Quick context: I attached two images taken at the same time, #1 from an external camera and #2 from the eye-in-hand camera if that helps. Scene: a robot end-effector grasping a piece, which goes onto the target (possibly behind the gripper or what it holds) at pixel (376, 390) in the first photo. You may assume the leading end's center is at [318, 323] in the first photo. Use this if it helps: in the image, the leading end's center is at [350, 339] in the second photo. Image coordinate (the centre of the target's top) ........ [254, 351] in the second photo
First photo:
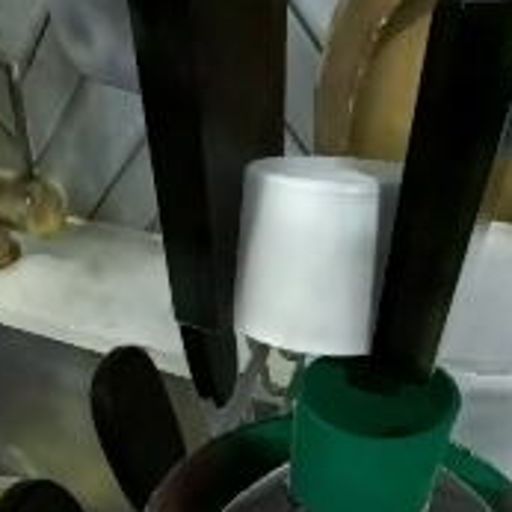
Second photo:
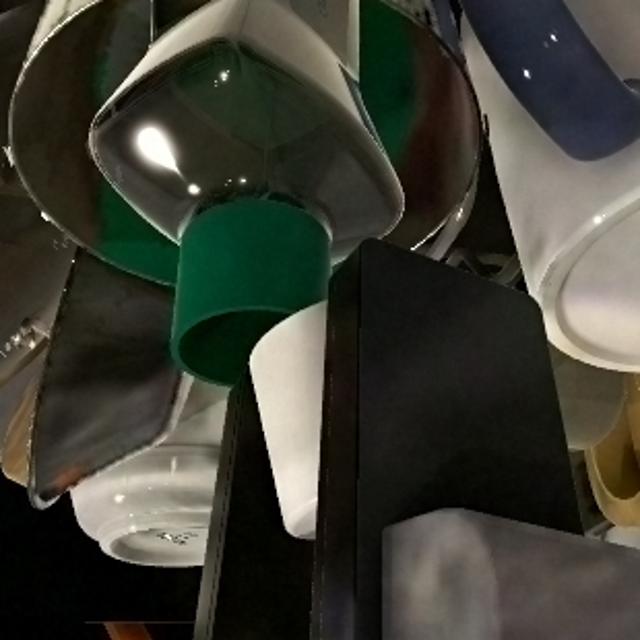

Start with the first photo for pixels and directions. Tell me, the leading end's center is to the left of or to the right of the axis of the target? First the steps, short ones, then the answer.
Leading end at [318, 323], target at [376, 390]
Gap along the axis ≈ 2.7 mm
Pushed straight on, it lands at [316, 341]
Its miss has a component of 67.6 px to the left
Scale that way ≈ 7.7 px/mm
Offset = 67.6 / 7.7 = 8.8 mm
Answer: Left
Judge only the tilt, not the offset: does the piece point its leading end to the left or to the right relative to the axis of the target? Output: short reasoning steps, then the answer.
Leading end at [318, 323]
10 mm back along its center line: [331, 243]
If it were straight, that would be at [326, 249]
The difference has a component of 3.0 px to the right
At about 8.17 px/mm, that's 3.0 / 8.17 = 0.4 mm
Its rear end leans asin(0.4 / 10) = 2° that way, so its leading end points to the left
Answer: Left
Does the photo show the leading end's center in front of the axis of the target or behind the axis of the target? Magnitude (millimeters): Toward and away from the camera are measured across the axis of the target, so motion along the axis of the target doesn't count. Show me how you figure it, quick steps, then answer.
The first photo: leading end at [318, 323], target at [376, 390]
The second photo: leading end at [350, 339], target at [254, 351]
Let g be the gap along the axis, d the offset away from the first photo's camera, and s the offset to the right in the first photo
s ≈ -8.8 mm
In the first photo it looks 7.6 mm out along the axis: 0.81 g + 0.58 d + 0.04 s = 7.6
In the second photo it looks 10.8 mm across the axis (right is positive): 0.99 d - 0.13 s = 10.8
Solving: g = 2.8 mm, d = 9.8 mm
Answer: 9.8 mm behind
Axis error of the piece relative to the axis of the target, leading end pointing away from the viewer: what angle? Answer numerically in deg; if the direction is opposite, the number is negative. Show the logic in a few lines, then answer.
Leading end at [318, 323]
10 mm back along its center line: [331, 243]
If it were straight, that would be at [326, 249]
The difference has a component of 8.2 px away from the viewer
At about 3.78 px/mm, that's 8.2 / 3.78 = 2.2 mm
Its rear end leans asin(2.2 / 10) = 13° that way, so its leading end points toward the viewer
Answer: -13
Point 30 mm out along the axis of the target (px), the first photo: [438, 108]
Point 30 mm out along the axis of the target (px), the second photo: [249, 632]
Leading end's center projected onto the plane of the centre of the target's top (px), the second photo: [348, 319]
